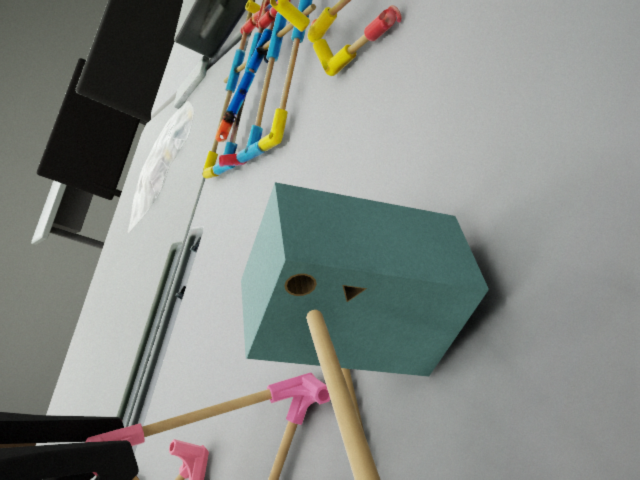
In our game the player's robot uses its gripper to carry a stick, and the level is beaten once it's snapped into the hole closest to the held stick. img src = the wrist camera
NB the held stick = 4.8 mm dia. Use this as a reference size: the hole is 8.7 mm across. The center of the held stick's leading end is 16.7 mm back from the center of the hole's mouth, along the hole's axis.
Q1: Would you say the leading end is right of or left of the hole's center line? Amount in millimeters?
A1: right, 3 mm
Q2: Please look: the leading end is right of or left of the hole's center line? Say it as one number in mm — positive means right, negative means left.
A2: 3
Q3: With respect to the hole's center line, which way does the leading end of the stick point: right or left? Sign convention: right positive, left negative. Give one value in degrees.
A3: -4
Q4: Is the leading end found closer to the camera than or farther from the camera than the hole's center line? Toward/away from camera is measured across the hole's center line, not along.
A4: closer
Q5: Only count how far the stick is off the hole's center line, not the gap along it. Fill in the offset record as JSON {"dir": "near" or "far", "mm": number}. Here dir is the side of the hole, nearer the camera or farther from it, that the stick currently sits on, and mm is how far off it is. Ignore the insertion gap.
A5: {"dir": "near", "mm": 3}
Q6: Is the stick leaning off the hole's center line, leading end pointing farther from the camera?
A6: yes
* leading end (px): [314, 316]
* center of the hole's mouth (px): [300, 284]
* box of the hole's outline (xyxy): [286, 275, 314, 294]
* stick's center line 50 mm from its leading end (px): [348, 421]
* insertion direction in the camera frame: [-0.13, -0.66, 0.74]
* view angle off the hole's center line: 46°
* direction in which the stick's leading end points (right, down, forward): [-0.16, -0.35, 0.92]
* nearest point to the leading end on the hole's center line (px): [306, 325]
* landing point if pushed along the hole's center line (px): [307, 276]
